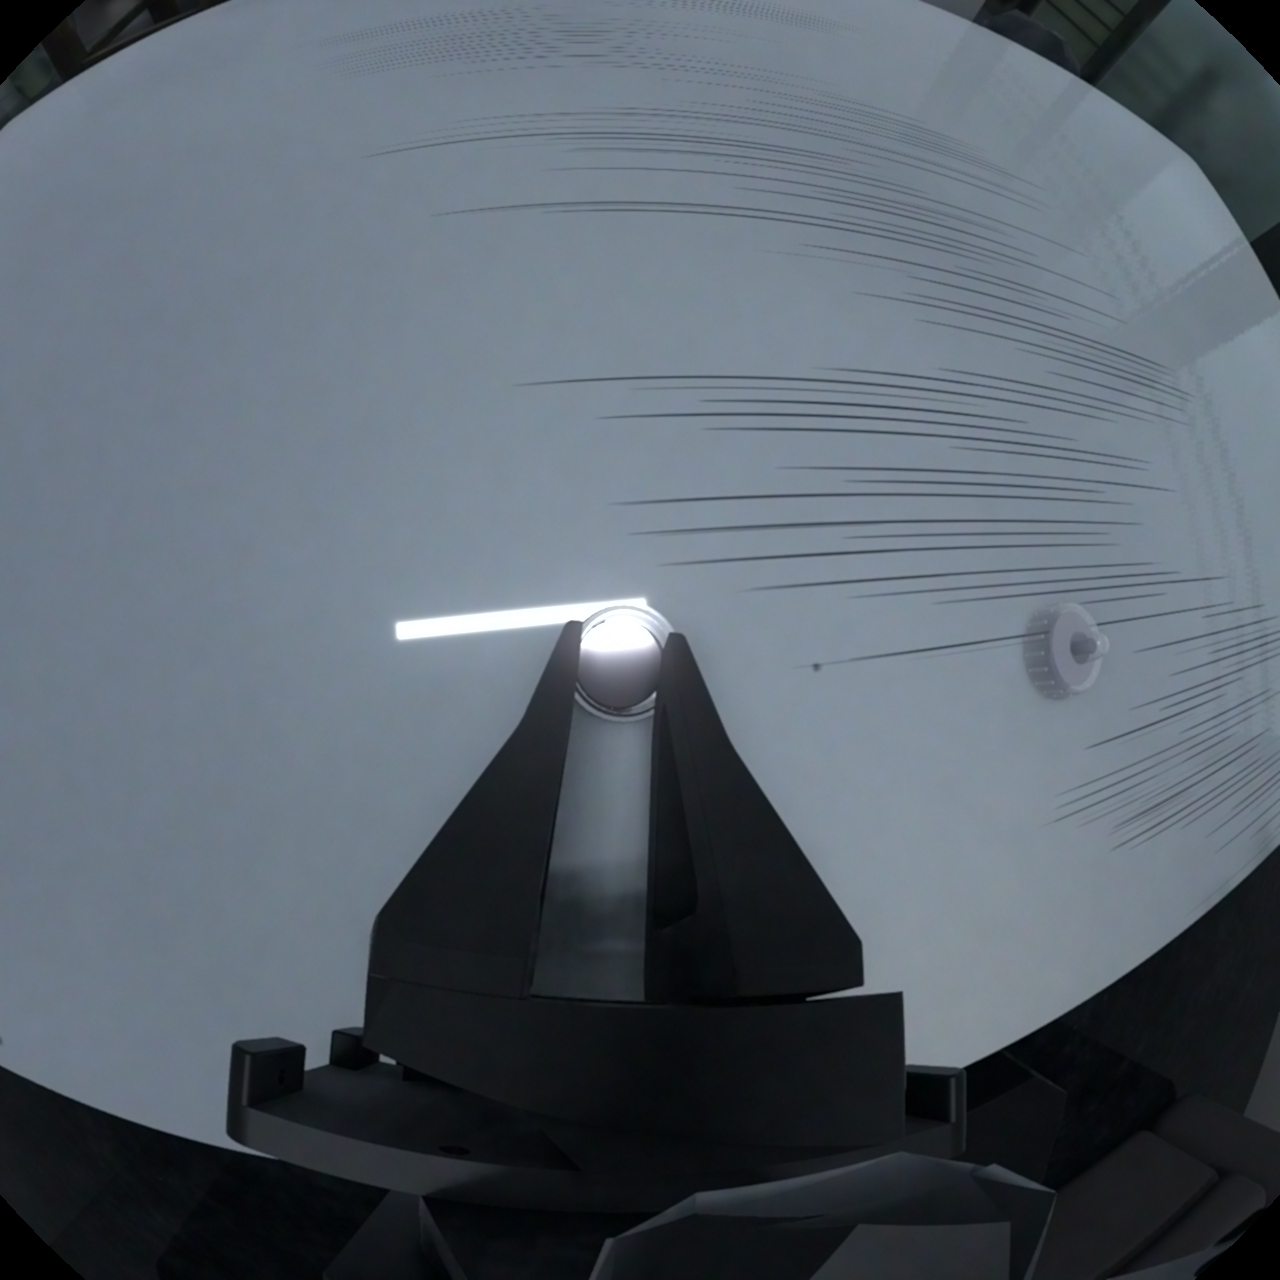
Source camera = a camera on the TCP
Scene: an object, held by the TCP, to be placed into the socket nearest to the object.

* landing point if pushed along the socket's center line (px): [617, 666]
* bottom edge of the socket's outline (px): [625, 707]

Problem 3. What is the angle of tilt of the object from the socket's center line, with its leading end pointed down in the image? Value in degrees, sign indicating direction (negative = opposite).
+1
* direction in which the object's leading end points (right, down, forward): [-0.13, 0.12, 0.98]

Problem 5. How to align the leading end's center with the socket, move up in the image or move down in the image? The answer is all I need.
up

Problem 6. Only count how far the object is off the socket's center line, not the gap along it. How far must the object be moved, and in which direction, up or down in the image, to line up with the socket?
1.7 mm up
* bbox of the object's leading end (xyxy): [574, 621, 661, 709]
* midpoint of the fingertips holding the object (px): [622, 641]

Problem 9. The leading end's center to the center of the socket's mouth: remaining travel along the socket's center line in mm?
Hard to tell from nearly end-on: probably 0 to 10 mm. A side view would settle it.
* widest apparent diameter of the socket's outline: 96 px
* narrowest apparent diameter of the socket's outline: 93 px
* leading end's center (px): [618, 665]
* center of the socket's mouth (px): [625, 658]
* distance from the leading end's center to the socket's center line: 2.7 mm
